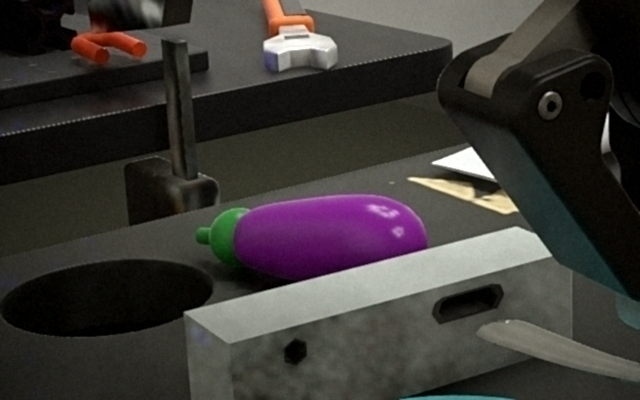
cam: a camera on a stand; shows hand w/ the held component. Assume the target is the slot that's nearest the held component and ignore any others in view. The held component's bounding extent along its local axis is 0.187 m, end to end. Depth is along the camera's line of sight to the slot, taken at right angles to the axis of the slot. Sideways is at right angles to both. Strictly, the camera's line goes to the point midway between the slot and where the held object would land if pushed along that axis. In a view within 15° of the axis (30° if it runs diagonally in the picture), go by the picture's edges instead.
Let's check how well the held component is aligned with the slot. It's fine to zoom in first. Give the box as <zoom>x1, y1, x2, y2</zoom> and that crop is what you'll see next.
<zoom>390, 150, 640, 400</zoom>
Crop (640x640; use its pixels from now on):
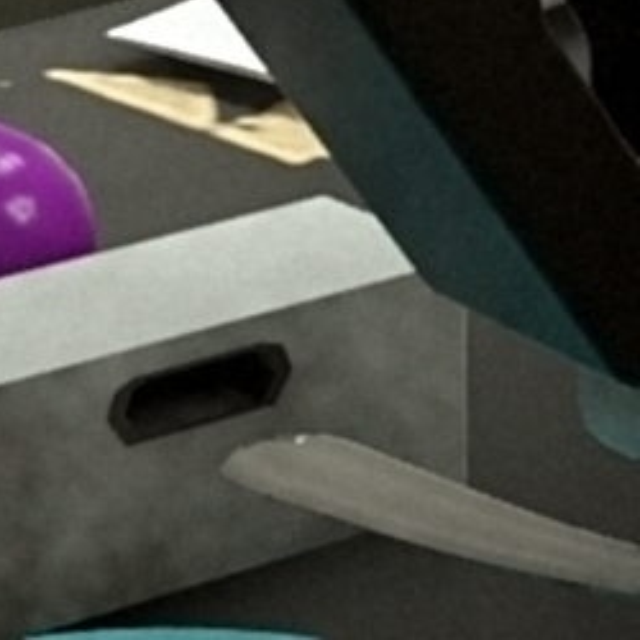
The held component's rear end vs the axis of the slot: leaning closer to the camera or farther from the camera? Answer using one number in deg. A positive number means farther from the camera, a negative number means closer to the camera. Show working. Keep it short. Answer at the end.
Leading end at (259, 449)
50 mm back along its center line: (558, 566)
If it were straight, that would be at (568, 607)
The difference has a component of 25.7 px closer to the camera
At about 7.31 px/mm, that's 25.7 / 7.31 = 3.5 mm
Its rear end leans asin(3.5 / 50) = 4° that way, so its leading end points farther from the camera
=> -4
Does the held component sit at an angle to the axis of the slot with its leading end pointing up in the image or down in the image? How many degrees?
Down, 4 degrees
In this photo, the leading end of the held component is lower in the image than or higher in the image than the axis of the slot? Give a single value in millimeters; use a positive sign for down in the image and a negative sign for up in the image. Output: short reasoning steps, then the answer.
Leading end at (259, 449), slot at (200, 392)
Gap along the axis ≈ 10.6 mm
Pushed straight in, it lands at (202, 419)
Its miss has a component of 23.8 px down in the image
Scale that way ≈ 9.08 px/mm
Offset = 23.8 / 9.08 = 2.6 mm
=> 2.6
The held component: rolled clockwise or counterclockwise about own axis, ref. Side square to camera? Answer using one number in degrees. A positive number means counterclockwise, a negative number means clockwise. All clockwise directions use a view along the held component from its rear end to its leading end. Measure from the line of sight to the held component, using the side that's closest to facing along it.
31
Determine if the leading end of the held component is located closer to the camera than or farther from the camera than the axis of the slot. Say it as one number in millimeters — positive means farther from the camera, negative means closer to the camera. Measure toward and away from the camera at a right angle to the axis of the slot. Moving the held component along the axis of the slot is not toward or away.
1.9
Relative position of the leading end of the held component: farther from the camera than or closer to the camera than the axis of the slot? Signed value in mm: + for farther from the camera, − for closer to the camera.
1.9
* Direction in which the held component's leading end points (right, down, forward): [-0.47, -0.15, 0.87]
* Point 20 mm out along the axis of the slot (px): (311, 448)
